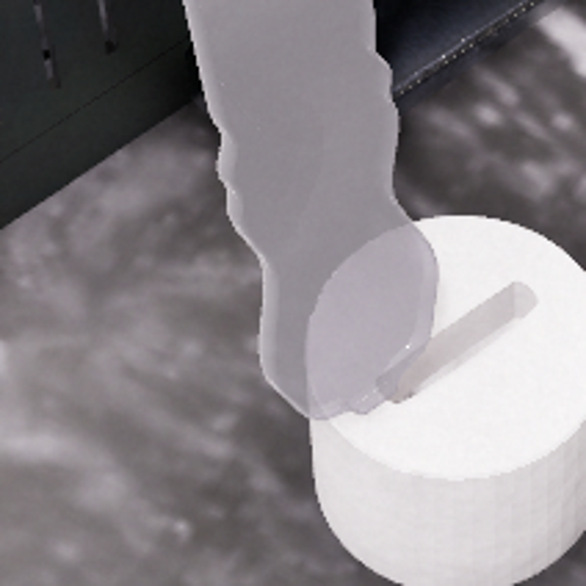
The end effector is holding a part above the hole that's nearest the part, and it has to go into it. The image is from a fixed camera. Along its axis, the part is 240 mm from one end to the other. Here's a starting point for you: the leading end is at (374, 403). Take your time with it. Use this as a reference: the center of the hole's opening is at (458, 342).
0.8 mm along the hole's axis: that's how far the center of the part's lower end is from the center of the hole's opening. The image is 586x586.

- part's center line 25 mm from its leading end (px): (346, 281)
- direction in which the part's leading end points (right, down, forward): [0.06, 0.70, 0.71]
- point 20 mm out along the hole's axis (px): (457, 266)
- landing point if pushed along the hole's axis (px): (375, 406)
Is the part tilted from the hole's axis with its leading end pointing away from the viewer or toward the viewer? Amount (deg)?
10° toward
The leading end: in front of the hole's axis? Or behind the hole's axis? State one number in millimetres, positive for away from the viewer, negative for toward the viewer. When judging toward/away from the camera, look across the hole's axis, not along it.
-9.3
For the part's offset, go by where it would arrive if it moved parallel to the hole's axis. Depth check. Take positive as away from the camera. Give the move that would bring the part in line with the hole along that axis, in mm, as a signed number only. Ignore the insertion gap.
+9.3
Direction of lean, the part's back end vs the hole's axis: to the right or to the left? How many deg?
7° left
